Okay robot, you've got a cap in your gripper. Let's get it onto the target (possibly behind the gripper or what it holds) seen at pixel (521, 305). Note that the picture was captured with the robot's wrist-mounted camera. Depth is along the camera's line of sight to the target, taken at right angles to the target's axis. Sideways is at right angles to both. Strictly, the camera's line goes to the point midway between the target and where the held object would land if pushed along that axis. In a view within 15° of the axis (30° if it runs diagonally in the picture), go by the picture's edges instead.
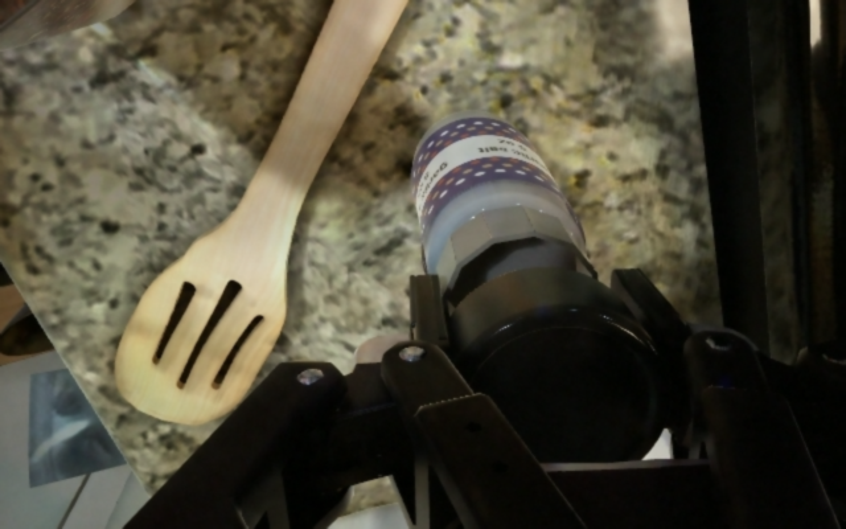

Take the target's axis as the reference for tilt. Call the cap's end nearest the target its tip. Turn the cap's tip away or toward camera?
toward

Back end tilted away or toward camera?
toward

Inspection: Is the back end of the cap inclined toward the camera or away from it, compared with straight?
The back end is inclined 3° toward the camera.

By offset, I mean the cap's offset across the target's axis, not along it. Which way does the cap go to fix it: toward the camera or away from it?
Toward the camera, 3 mm.

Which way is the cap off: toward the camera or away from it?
Away from the camera, 3 mm.
